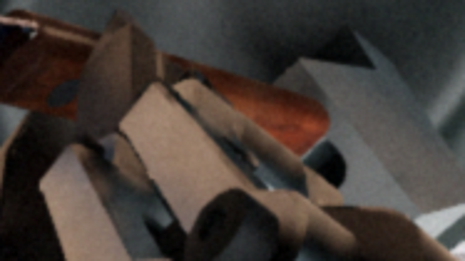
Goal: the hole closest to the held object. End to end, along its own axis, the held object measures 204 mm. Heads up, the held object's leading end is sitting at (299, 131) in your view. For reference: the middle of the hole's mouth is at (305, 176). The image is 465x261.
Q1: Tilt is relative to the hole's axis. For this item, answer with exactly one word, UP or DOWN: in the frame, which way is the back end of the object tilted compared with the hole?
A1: UP
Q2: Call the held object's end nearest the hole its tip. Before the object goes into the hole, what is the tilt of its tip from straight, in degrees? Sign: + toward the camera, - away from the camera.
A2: +5°
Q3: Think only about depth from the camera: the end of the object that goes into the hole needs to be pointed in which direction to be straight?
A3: Away from the camera
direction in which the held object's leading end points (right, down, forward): [0.52, 0.20, 0.83]
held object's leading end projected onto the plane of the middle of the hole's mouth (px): (304, 131)
